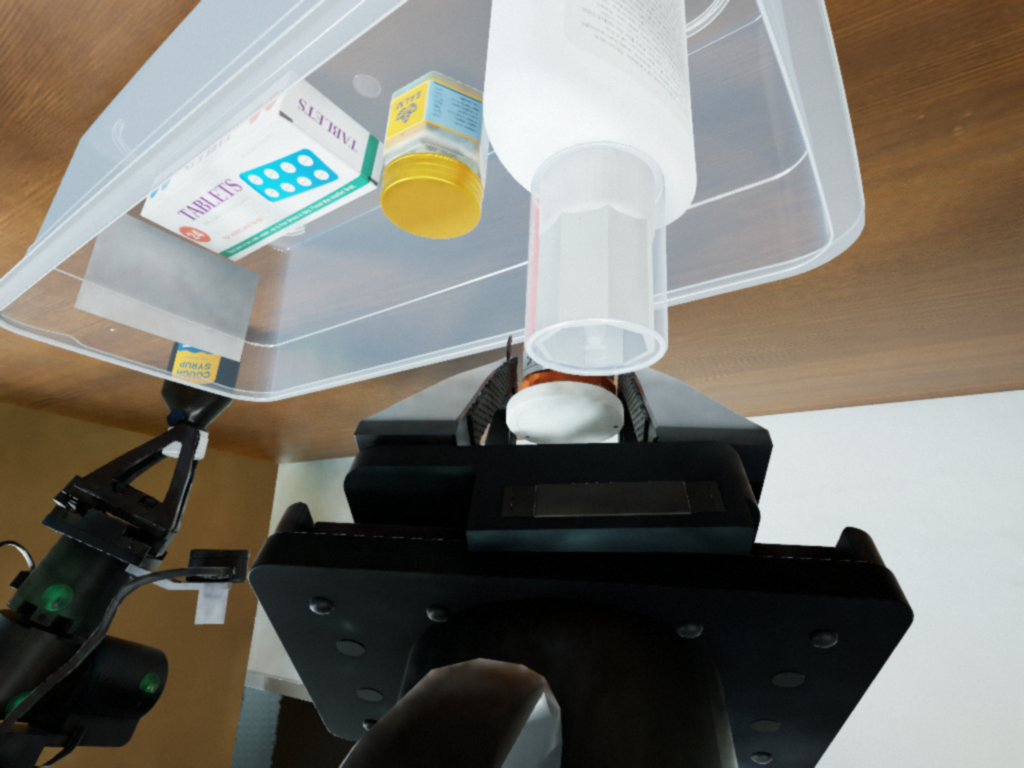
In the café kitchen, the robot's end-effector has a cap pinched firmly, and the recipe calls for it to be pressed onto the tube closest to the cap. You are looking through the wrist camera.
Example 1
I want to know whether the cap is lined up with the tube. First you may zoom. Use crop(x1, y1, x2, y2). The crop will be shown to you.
crop(470, 280, 680, 490)
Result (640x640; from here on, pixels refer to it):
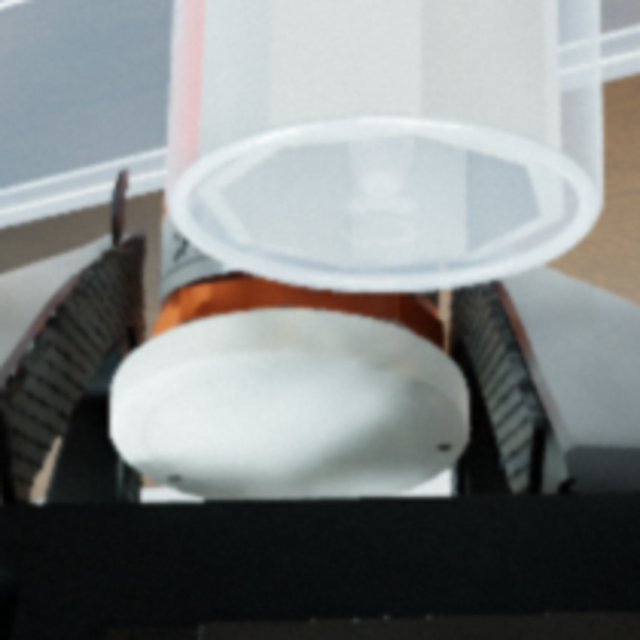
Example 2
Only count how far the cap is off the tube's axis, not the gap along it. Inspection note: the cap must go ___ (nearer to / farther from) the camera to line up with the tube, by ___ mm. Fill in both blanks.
Farther from, 2.2 mm
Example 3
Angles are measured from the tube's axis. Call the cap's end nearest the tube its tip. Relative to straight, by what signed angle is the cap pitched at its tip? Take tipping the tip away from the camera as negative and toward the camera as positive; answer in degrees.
-10°
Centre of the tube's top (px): (296, 354)
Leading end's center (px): (288, 394)
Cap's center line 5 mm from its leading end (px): (287, 441)
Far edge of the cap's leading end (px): (287, 468)
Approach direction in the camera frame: [0.06, -0.94, 0.33]
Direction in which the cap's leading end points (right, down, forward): [0.05, -0.87, 0.49]
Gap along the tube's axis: 4.8 mm
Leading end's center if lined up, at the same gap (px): (294, 401)
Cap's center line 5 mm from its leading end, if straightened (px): (286, 444)
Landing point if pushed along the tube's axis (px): (289, 347)
